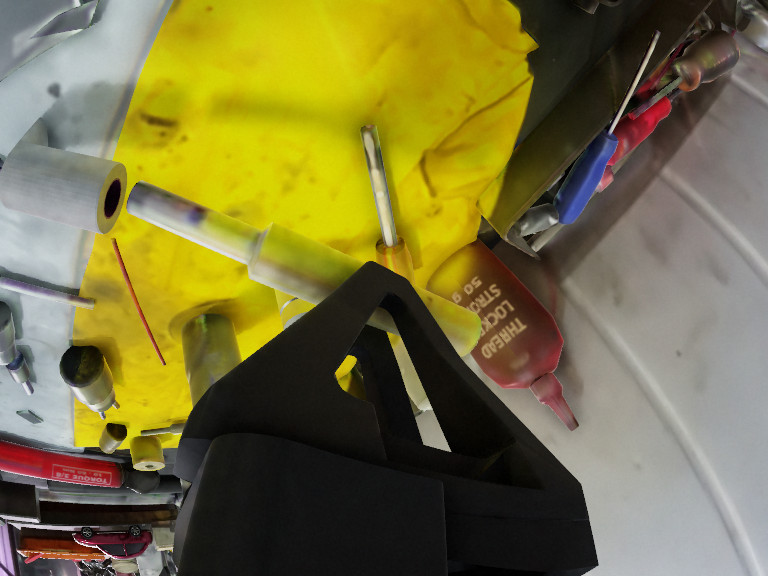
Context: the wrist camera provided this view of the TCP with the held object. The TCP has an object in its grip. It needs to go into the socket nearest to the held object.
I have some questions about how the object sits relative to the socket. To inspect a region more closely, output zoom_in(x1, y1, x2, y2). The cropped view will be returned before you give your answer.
zoom_in(80, 80, 280, 280)
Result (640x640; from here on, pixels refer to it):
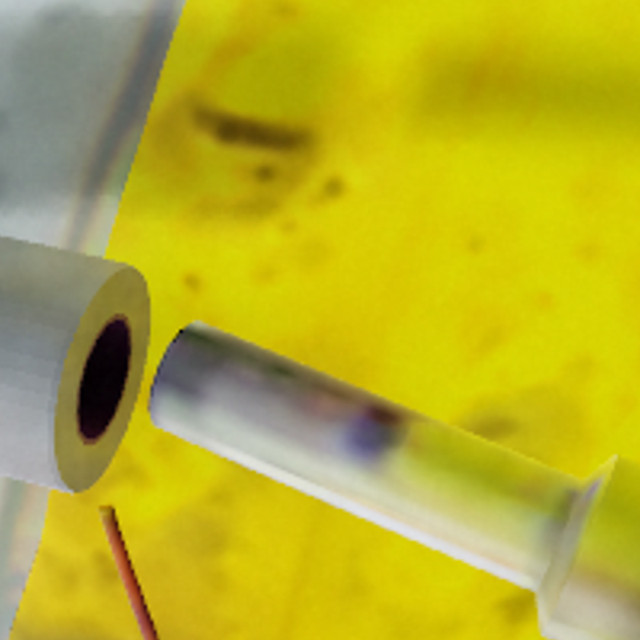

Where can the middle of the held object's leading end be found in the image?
(172, 370)

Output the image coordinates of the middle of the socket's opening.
(104, 379)

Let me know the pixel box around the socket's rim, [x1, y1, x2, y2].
[78, 319, 130, 439]

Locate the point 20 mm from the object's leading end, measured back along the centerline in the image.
(363, 453)

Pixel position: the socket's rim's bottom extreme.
(89, 441)

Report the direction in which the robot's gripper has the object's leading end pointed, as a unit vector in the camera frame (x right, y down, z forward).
[-0.84, -0.36, -0.40]

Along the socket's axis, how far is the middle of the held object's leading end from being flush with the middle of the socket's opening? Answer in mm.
7.4 mm

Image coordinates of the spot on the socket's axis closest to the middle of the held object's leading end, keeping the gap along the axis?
(172, 396)

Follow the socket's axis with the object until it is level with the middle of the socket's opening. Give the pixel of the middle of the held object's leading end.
(103, 353)

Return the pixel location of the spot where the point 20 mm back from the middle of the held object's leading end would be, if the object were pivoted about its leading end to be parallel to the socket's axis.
(374, 421)

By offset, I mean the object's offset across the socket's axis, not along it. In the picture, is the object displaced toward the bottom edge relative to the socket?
No

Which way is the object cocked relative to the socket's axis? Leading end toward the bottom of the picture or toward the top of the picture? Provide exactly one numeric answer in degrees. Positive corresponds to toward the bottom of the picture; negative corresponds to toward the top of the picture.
-8.3

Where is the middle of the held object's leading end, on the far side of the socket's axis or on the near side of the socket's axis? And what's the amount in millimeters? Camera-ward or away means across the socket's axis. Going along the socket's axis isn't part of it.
Near side, 2.1 mm
